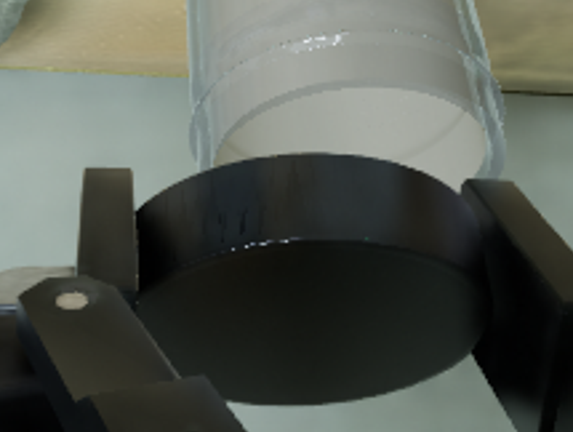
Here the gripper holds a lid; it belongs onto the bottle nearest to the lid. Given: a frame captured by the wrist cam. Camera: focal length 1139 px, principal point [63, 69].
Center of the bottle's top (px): [349, 172]
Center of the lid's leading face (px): [292, 252]
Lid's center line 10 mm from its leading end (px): [300, 316]
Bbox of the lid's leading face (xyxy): [116, 151, 477, 332]
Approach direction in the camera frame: [0.03, -0.77, 0.64]
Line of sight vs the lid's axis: 61 degrees
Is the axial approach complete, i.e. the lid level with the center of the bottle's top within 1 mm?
No
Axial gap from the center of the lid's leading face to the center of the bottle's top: 15.4 mm
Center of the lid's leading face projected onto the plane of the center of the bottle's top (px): [283, 163]
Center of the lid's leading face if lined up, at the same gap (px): [362, 261]
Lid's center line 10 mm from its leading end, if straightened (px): [299, 316]
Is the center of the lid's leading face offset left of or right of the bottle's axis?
Left
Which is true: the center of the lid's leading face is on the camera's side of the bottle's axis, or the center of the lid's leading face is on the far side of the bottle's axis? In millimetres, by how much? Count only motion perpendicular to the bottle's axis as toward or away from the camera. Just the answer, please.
Camera's side, 4.2 mm
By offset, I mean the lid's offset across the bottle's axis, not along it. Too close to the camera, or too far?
Too close.
